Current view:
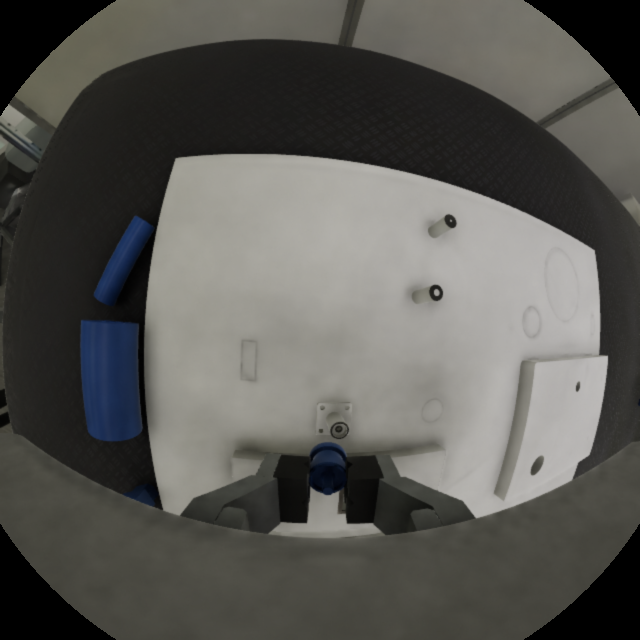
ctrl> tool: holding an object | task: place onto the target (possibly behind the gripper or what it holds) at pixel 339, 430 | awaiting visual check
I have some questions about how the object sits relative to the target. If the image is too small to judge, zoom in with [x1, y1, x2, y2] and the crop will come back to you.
[280, 390, 390, 500]
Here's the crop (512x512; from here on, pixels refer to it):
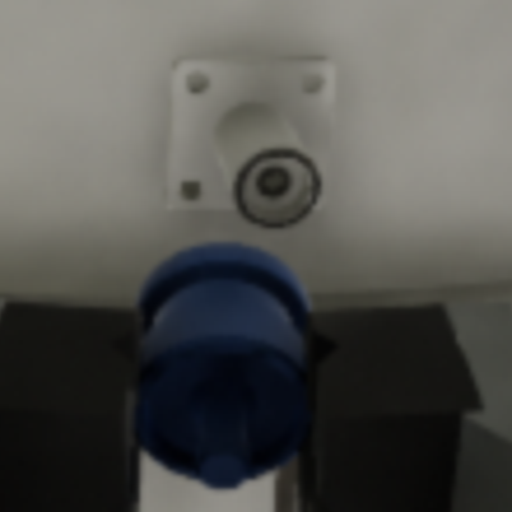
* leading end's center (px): [222, 316]
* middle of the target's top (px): [278, 190]
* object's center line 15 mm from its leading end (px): [222, 414]
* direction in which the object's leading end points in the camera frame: [0.03, 0.02, 1.00]
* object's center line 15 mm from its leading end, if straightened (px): [252, 411]
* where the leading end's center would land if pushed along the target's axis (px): [196, 232]
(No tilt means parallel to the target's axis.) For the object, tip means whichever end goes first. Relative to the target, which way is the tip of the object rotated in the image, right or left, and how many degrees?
Right, 8 degrees
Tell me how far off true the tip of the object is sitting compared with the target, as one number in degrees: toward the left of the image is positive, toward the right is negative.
-8°
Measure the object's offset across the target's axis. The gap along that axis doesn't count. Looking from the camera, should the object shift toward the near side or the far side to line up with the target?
Near side
